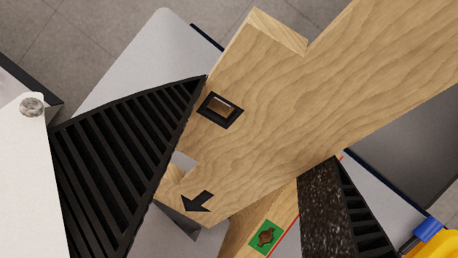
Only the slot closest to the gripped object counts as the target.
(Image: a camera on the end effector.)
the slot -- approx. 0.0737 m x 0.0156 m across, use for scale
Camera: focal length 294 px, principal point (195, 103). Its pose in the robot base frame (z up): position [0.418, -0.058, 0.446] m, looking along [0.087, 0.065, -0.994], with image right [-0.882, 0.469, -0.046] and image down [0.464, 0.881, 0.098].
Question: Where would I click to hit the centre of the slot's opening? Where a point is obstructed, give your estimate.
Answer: (168, 206)

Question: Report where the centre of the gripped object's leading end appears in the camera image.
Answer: (174, 201)

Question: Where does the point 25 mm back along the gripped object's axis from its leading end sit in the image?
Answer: (185, 191)

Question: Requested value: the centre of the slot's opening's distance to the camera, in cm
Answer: 27.3 cm

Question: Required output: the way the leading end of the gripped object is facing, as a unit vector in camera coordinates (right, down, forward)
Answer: [-0.39, 0.56, 0.73]

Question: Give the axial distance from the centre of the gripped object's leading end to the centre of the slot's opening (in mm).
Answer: 11.1

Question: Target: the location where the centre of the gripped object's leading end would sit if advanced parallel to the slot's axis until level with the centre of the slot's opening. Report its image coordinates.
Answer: (168, 205)

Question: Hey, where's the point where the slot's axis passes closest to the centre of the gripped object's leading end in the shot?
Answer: (175, 201)

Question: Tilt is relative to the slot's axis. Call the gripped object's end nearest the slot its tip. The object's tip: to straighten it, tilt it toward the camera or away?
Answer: Toward, by 13°.

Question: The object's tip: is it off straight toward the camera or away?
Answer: Away, by 13°.

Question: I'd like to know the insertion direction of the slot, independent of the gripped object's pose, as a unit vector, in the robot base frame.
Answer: [0.82, 0.27, -0.51]

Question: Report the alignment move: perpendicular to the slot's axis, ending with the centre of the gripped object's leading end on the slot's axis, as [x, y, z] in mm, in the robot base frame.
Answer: [0.0, 0.4, 0.2]

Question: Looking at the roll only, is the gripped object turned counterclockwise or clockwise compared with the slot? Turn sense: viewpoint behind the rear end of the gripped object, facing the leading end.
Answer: counterclockwise

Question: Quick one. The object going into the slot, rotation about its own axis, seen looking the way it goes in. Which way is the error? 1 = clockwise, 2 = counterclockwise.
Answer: 2
